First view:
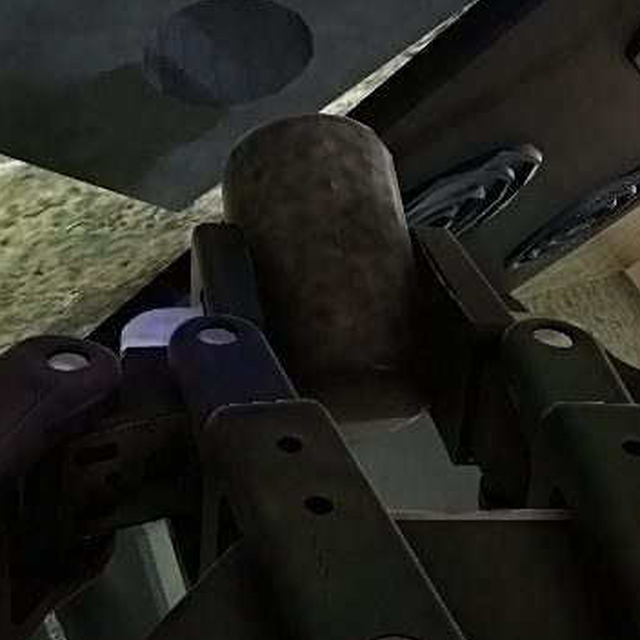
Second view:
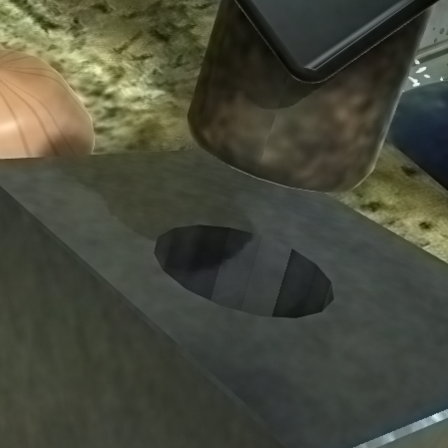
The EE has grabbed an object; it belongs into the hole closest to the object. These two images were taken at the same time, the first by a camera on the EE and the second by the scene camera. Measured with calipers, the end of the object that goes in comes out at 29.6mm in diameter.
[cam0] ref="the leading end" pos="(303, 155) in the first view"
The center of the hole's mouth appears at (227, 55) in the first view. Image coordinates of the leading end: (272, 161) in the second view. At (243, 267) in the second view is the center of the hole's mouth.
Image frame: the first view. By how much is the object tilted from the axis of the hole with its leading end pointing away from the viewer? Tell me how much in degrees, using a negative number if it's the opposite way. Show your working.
Leading end at (303, 155)
30 mm back along its center line: (324, 308)
If it were straight, that would be at (328, 311)
The difference has a component of 3.3 px toward the viewer
At about 2.61 px/mm, that's 3.3 / 2.61 = 1.3 mm
Its rear end leans asin(1.3 / 30) = 2° that way, so its leading end points away from the viewer
So: 2

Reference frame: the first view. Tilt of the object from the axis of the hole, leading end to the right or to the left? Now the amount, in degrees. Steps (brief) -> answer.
Leading end at (303, 155)
30 mm back along its center line: (324, 308)
If it were straight, that would be at (328, 311)
The difference has a component of 4.1 px to the left
At about 6.34 px/mm, that's 4.1 / 6.34 = 0.6 mm
Its rear end leans asin(0.6 / 30) = 1° that way, so its leading end points to the right
So: Right, 1°

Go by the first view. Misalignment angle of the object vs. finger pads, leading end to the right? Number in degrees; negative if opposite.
-2
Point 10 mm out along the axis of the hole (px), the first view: (232, 98)
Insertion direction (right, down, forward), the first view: [-0.07, -0.84, 0.54]
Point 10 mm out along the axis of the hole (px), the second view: (258, 215)
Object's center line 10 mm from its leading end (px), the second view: (291, 101)
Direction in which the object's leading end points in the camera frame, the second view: [-0.26, 0.93, 0.27]
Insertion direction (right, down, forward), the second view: [-0.22, 0.93, 0.29]
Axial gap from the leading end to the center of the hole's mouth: 23.5 mm
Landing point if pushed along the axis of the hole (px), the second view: (234, 294)
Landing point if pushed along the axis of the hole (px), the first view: (285, 51)
